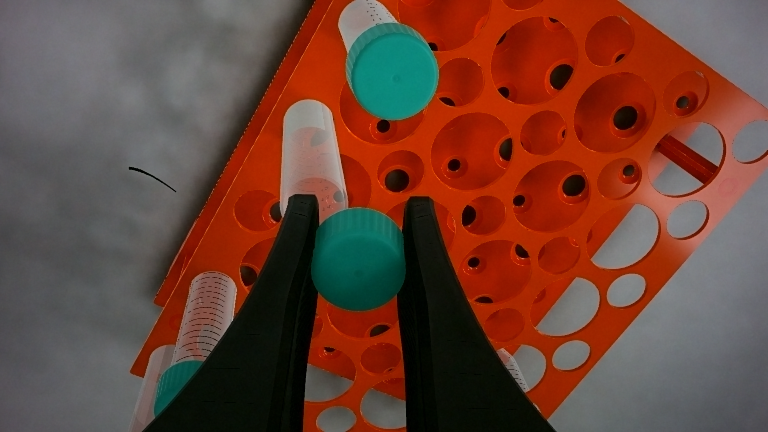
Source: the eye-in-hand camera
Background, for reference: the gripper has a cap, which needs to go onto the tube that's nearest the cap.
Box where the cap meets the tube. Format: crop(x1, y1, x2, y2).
crop(220, 80, 480, 340)
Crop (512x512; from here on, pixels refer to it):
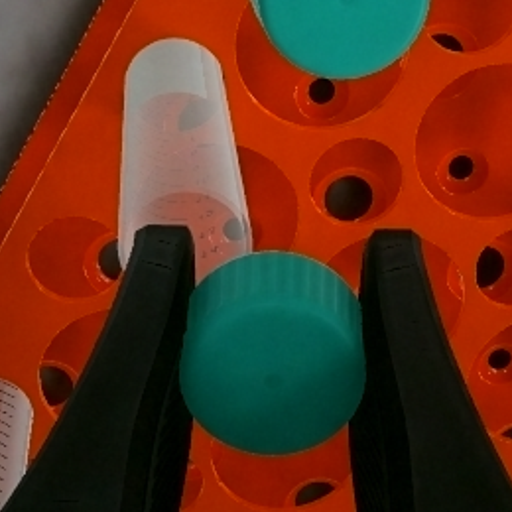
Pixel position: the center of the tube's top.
(185, 247)
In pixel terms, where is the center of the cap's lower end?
(273, 333)
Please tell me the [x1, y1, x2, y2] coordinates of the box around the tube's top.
[119, 186, 251, 305]
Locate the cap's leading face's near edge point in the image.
(264, 250)
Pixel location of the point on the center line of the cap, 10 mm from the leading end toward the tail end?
(272, 378)
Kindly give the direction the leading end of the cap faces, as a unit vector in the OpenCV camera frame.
[-0.03, -0.43, 0.90]
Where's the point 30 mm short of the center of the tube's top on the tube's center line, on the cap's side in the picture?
(194, 372)
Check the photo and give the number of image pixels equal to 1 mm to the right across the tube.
8.0
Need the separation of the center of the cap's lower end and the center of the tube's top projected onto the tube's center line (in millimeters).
18.0
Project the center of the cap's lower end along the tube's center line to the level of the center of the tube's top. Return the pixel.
(260, 263)
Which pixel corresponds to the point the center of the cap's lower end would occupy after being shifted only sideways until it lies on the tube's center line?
(190, 317)
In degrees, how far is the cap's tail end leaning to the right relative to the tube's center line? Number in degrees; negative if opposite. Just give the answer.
-6
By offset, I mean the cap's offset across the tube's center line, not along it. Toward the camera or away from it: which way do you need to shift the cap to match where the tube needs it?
Toward
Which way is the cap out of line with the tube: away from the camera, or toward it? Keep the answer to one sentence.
It is out of line away from the camera.
